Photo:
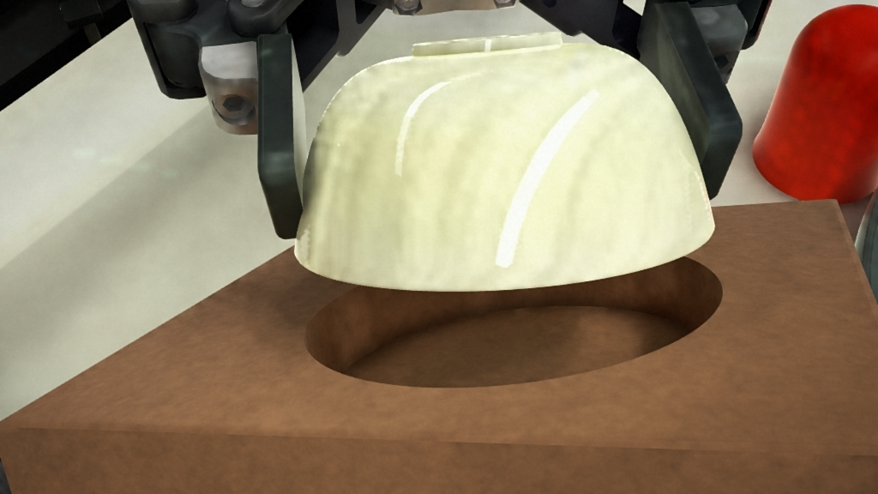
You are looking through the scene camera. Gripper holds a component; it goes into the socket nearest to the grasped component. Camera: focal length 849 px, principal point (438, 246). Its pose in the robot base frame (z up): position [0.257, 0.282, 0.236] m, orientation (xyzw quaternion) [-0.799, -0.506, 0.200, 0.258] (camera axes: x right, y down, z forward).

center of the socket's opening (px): (507, 300)
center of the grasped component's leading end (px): (499, 232)
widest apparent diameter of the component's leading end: 418 px
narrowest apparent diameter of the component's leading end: 98 px
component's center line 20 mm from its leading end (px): (492, 132)
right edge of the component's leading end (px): (707, 216)
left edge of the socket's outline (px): (306, 326)
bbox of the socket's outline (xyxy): [304, 242, 722, 387]
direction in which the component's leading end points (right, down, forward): [0.09, 0.97, 0.25]
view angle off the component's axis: 76 degrees
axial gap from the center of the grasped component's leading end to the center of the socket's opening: 15 mm
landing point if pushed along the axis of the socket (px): (509, 300)
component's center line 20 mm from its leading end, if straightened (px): (486, 133)
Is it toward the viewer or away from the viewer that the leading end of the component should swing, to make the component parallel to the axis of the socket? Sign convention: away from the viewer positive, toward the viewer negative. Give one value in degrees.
1
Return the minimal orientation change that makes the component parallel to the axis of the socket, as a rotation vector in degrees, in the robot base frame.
[3, 0, 2]
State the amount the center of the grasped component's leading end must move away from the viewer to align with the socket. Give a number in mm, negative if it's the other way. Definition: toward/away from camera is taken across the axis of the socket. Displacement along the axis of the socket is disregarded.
0
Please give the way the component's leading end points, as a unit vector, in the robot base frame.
[0.57, -0.21, -0.79]
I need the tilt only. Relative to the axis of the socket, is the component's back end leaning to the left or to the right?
right
